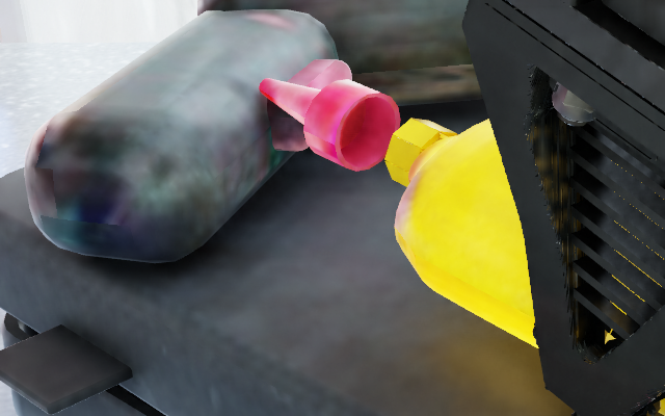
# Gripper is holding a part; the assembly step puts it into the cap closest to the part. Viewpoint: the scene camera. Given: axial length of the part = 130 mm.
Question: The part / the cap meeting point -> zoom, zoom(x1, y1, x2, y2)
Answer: zoom(270, 10, 520, 260)
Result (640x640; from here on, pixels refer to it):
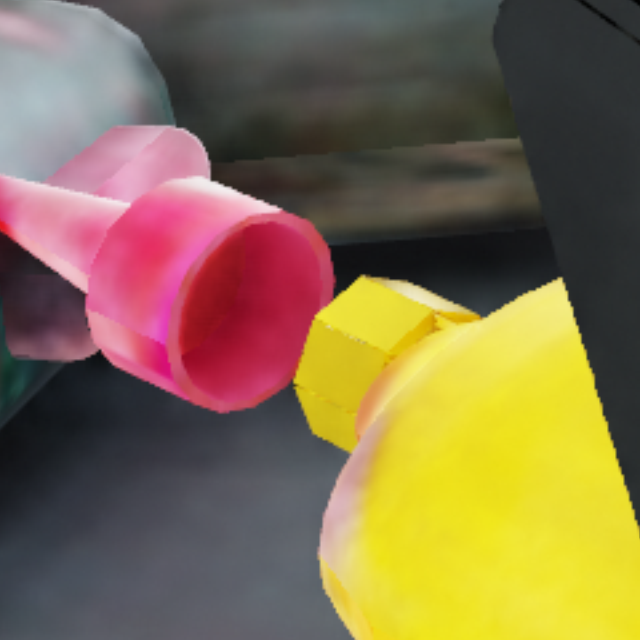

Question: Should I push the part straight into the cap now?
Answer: Yes. It's lined up and straight, so slide it straight in.

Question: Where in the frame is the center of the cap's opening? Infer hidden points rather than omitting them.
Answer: [249, 312]

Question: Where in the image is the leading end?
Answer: [361, 357]

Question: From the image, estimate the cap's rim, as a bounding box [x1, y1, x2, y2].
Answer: [177, 221, 321, 400]

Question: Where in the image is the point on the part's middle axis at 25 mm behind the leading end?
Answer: [567, 458]

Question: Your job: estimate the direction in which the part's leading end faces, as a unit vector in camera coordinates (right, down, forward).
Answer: [-0.63, -0.35, 0.69]

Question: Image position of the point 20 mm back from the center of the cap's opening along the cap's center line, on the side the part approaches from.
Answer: [401, 386]

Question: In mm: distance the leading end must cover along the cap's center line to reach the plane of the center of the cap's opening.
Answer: 15 mm

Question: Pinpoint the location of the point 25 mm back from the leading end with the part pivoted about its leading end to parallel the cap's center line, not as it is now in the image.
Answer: [565, 457]

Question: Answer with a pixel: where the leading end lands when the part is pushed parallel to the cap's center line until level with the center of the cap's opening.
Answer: [252, 304]
